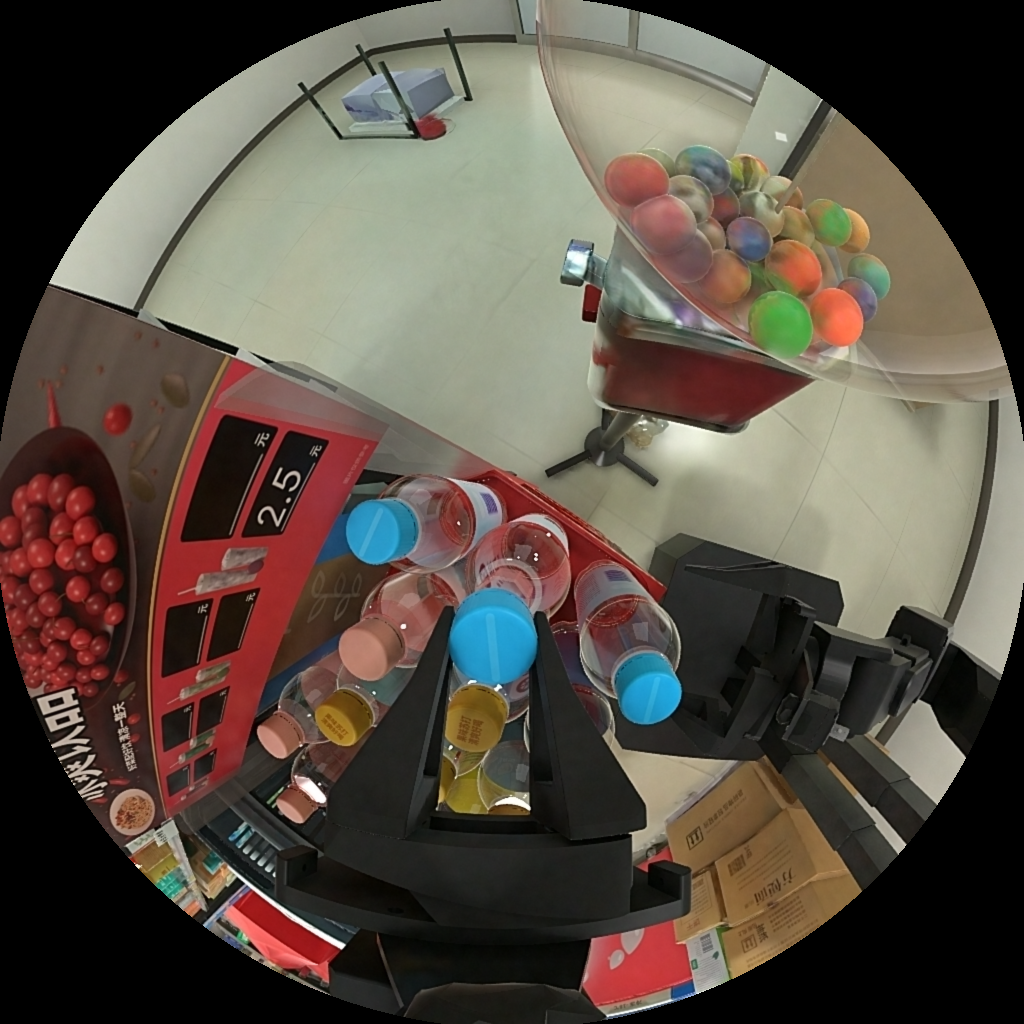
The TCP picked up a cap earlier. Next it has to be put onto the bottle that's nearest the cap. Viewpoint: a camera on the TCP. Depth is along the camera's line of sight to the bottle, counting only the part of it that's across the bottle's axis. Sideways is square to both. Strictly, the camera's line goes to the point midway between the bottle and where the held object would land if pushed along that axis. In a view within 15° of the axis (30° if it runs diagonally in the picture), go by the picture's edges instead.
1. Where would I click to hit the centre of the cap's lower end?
(493, 625)
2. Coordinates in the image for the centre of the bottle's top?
(501, 603)
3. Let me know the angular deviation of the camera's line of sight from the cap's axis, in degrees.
21°
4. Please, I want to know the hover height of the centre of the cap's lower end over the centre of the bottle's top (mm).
16.6 mm
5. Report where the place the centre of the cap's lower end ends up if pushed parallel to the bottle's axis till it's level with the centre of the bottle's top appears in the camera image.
(501, 612)
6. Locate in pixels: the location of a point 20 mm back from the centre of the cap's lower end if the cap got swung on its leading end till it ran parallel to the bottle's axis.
(481, 646)
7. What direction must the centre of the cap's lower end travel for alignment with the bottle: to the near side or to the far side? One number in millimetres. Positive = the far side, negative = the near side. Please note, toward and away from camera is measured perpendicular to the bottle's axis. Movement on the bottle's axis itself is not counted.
-3.5
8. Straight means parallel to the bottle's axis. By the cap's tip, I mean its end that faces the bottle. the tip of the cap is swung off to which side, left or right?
left
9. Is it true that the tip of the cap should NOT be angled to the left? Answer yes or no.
yes
